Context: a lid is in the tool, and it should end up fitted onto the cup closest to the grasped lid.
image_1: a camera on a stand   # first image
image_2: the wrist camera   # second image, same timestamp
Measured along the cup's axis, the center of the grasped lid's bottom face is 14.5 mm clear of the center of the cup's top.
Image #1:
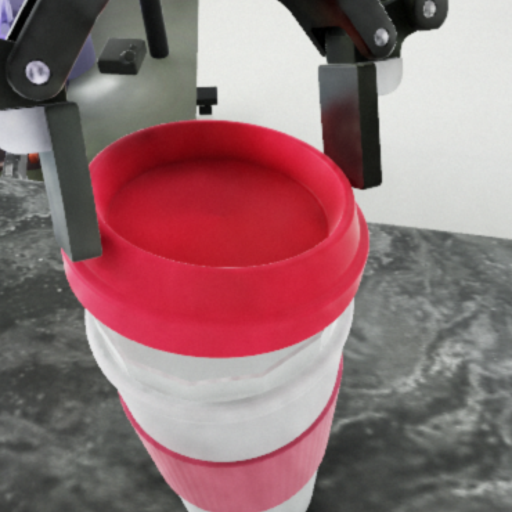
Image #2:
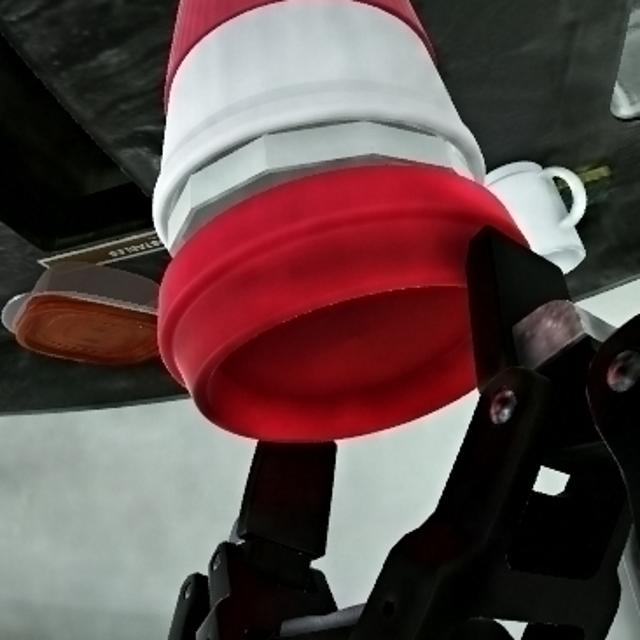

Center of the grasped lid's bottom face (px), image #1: (218, 245)
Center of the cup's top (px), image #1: (218, 273)
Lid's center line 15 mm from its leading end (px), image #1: (220, 206)
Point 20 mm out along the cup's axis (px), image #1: (212, 232)
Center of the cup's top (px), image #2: (329, 248)
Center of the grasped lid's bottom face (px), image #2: (345, 299)
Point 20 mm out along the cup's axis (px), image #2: (343, 320)
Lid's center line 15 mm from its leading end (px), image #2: (360, 350)
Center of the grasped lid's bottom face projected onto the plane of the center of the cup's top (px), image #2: (334, 247)
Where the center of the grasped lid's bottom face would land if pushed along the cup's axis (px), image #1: (222, 274)
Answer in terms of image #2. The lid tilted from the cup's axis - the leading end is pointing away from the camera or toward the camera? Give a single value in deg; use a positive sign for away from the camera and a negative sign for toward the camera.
+12
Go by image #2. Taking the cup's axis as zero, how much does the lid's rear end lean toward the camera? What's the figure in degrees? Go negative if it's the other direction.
+12
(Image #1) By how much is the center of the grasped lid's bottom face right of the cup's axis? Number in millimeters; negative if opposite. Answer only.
+1.2
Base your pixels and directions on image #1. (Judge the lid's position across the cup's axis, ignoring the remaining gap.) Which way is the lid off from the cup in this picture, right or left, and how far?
Right, 1.2 mm
